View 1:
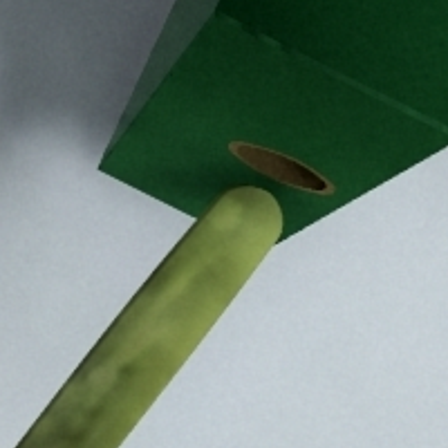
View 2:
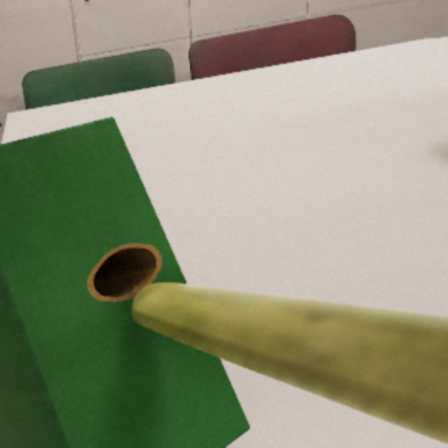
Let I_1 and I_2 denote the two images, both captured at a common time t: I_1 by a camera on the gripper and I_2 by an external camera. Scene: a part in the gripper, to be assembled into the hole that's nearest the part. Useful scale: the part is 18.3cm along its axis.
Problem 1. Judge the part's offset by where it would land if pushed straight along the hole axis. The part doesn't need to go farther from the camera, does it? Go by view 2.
No, it doesn't.
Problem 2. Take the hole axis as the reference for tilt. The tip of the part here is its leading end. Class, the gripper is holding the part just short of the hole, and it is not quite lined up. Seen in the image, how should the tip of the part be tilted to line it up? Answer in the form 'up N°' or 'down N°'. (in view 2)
down 8.2°
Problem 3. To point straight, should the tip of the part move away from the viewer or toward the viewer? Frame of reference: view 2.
toward
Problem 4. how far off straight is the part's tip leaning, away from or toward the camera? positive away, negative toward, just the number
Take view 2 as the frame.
+11.6°
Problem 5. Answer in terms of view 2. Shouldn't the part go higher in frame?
Yes
